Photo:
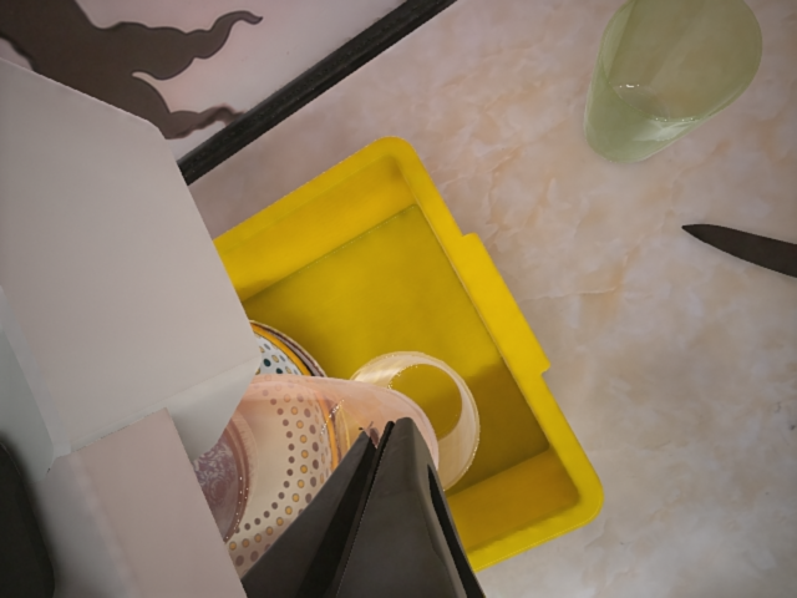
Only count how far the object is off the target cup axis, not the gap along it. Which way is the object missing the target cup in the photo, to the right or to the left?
It's missing it to the left.
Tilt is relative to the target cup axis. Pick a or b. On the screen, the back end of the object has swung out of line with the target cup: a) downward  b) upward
b
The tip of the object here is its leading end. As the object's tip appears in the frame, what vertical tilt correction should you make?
Tip tilted up
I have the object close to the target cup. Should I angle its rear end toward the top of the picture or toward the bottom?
Bottom
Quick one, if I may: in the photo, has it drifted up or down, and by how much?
Down, 5 mm
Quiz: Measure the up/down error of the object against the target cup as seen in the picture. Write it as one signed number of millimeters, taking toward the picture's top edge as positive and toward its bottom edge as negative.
-5 mm
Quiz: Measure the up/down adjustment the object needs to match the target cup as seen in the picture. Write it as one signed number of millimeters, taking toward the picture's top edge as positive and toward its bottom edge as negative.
+5 mm
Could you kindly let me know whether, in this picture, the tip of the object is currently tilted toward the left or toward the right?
The tip is tilted toward the right.
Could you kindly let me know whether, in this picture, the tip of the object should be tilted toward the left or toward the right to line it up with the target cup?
The tip should be tilted toward the left.
